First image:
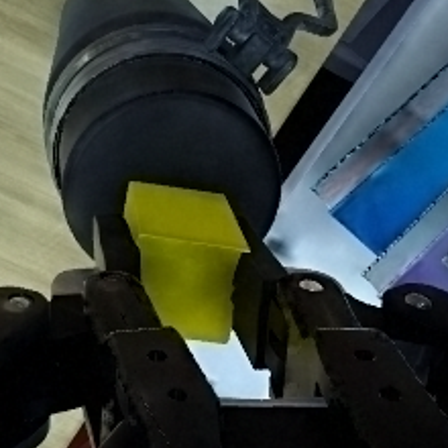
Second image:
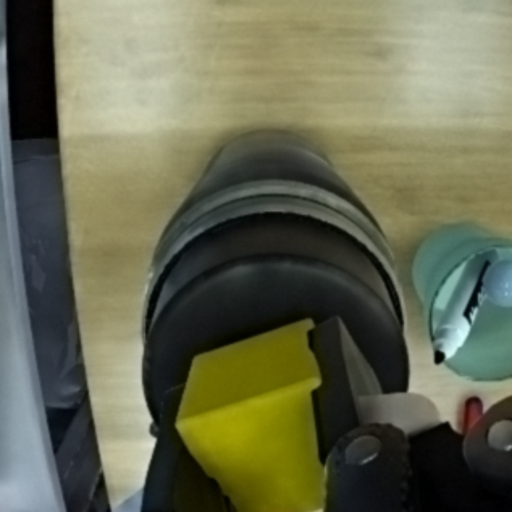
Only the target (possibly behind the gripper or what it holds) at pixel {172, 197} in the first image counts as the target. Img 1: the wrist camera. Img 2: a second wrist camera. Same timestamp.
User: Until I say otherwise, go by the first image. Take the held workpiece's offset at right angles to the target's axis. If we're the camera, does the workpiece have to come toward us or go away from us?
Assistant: toward us
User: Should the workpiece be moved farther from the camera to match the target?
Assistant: No
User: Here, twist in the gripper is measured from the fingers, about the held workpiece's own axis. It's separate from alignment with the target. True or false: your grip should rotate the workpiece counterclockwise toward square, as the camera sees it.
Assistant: True
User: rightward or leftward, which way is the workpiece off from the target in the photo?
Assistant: leftward
